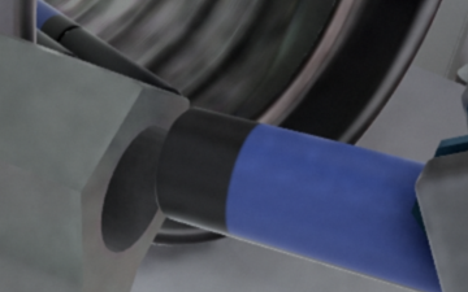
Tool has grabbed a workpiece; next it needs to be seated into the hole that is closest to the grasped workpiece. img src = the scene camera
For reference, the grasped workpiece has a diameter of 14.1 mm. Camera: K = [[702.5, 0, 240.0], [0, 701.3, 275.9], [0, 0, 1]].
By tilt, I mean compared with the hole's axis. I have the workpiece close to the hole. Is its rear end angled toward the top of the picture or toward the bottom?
Top

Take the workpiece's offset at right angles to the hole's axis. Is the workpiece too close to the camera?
Yes.

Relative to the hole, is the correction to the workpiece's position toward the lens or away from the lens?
Away from the lens

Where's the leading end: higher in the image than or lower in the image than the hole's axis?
Higher

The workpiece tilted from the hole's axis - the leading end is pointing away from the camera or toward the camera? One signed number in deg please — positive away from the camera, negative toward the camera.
2

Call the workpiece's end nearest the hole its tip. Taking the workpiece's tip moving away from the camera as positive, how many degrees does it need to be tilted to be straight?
-2°
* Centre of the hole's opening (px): (138, 190)
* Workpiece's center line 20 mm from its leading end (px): (322, 201)
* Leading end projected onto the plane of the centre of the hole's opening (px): (143, 149)
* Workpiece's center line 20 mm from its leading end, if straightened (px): (318, 216)
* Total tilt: 6°
